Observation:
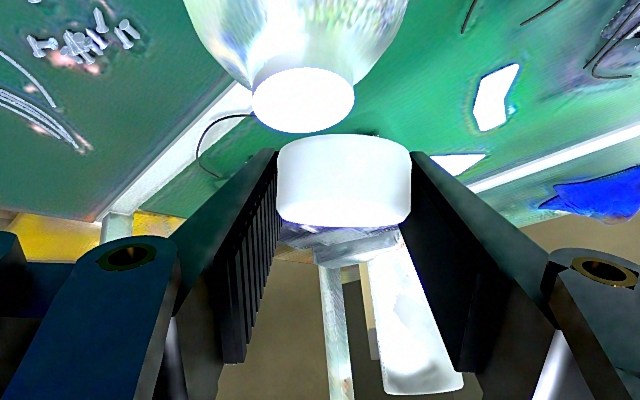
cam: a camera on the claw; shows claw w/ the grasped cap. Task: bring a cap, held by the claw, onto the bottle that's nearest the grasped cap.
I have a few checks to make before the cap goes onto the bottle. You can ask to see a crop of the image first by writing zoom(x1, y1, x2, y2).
zoom(110, 0, 440, 330)
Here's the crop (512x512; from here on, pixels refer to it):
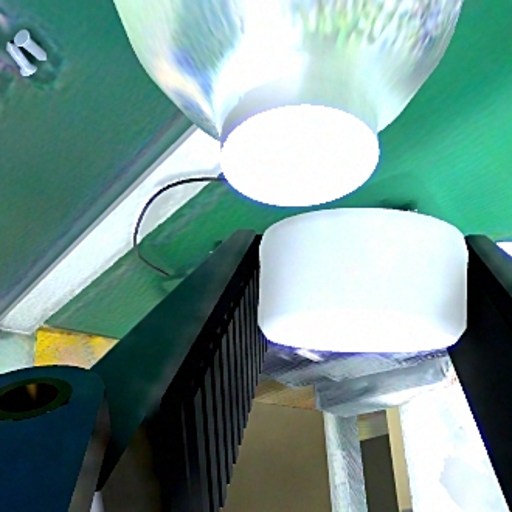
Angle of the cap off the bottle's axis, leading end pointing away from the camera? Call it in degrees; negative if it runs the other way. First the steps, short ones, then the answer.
Leading end at [362, 244]
10 mm back along its center line: [361, 300]
If it were straight, that would be at [369, 296]
The difference has a component of 4.5 px away from the camera
At about 2.34 px/mm, that's 4.5 / 2.34 = 1.9 mm
Its tail end leans asin(1.9 / 10) = 11° that way, so its leading end points toward the camera
Answer: -11
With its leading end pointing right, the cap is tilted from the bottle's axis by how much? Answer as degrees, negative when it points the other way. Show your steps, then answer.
Leading end at [362, 244]
10 mm back along its center line: [361, 300]
If it were straight, that would be at [369, 296]
The difference has a component of 7.8 px left
At about 5.86 px/mm, that's 7.8 / 5.86 = 1.3 mm
Its tail end leans asin(1.3 / 10) = 7° that way, so its leading end points right
Answer: 7
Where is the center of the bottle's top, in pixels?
[300, 161]
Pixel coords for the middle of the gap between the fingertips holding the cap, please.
[358, 285]
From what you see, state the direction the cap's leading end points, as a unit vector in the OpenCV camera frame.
[0.03, -0.98, 0.19]
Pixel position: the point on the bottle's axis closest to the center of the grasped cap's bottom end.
[308, 251]
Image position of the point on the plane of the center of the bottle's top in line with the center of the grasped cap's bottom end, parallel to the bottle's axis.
[350, 155]
